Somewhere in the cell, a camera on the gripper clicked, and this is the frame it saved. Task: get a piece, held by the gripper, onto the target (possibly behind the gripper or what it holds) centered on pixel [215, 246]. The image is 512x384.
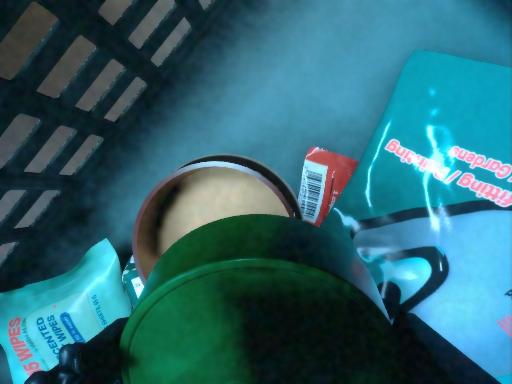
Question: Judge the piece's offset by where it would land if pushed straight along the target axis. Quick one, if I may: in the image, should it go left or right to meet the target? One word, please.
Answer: left
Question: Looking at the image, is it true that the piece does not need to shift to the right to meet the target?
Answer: Yes
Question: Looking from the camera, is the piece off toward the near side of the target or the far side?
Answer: Far side
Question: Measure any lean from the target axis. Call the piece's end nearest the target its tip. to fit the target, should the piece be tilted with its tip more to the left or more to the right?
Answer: right
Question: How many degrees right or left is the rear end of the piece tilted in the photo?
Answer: 6° right.
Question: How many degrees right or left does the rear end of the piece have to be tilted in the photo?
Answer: 6° left.
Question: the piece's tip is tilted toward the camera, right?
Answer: yes
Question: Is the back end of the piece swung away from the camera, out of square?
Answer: Yes
